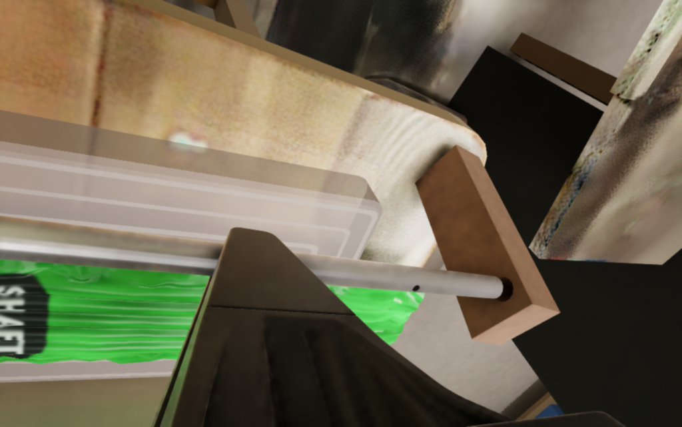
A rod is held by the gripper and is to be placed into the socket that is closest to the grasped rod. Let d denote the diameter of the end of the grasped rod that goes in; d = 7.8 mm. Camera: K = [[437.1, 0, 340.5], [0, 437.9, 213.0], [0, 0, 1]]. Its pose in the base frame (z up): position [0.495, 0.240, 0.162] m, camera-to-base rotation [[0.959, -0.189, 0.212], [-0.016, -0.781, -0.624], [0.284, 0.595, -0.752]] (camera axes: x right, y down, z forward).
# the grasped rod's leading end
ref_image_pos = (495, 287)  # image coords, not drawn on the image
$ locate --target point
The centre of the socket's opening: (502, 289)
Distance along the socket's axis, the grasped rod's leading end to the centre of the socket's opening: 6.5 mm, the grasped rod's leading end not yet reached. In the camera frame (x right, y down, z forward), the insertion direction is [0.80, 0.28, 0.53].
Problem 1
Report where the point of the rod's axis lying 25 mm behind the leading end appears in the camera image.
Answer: (445, 282)

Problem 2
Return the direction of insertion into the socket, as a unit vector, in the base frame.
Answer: [0.83, -0.56, 0.00]

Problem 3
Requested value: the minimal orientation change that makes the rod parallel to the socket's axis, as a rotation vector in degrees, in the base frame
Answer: [-2, -4, -6]

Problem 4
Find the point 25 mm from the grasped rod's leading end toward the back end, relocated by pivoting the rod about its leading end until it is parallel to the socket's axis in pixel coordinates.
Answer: (447, 272)

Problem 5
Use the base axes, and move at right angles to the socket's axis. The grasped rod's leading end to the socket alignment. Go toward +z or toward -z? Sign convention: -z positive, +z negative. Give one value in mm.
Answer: 1.7

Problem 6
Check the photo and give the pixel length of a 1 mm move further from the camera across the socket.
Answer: 2.4

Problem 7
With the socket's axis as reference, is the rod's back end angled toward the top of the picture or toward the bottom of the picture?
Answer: Down

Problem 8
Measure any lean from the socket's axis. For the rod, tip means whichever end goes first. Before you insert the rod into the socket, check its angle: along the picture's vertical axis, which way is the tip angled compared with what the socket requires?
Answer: Up

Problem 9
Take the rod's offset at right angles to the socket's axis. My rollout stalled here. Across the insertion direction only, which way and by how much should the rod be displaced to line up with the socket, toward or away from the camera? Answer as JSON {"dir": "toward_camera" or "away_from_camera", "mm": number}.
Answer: {"dir": "away_from_camera", "mm": 2.0}

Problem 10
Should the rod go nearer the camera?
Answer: No

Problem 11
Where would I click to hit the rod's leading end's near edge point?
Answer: (504, 290)

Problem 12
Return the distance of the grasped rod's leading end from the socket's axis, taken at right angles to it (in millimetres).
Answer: 2.0
